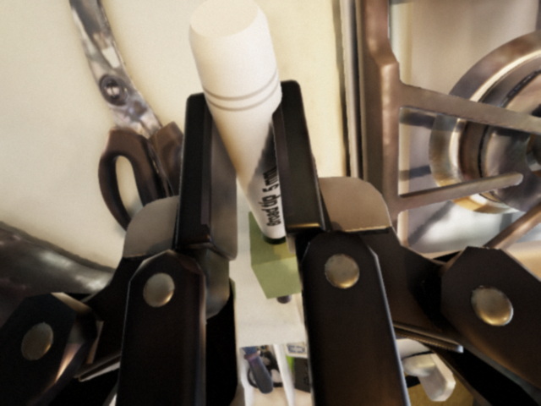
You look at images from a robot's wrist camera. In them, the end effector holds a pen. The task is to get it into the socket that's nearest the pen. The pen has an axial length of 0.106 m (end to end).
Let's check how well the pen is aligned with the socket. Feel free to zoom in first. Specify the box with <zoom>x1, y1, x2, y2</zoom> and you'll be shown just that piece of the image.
<zoom>150, 40, 360, 250</zoom>
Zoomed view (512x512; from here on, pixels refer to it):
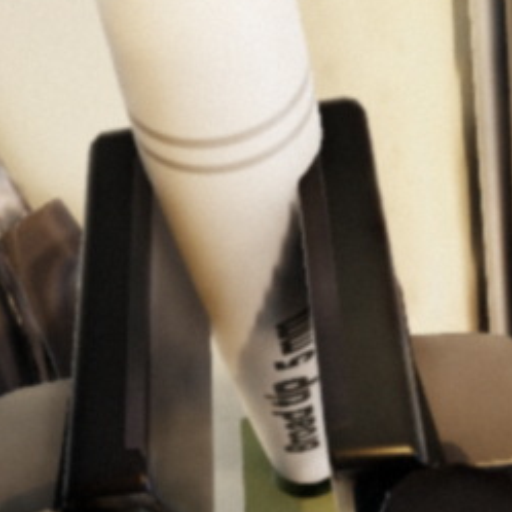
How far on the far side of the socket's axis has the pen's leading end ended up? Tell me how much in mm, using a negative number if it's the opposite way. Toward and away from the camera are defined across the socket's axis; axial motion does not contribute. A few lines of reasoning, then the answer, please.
Leading end at (306, 445), socket at (310, 464)
Gap along the axis ≈ 6.4 mm
Pushed straight in, it lands at (311, 462)
Its miss has a component of 1.8 px away from the camera
Scale that way ≈ 3.26 px/mm
Offset = 1.8 / 3.26 = 0.6 mm
So: 0.6
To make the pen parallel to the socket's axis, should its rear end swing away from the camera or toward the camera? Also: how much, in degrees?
23° away
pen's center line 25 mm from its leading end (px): (296, 404)
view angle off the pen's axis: 19°
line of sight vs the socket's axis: 40°
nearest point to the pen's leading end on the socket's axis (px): (305, 447)
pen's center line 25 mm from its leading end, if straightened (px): (283, 366)
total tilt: 23°
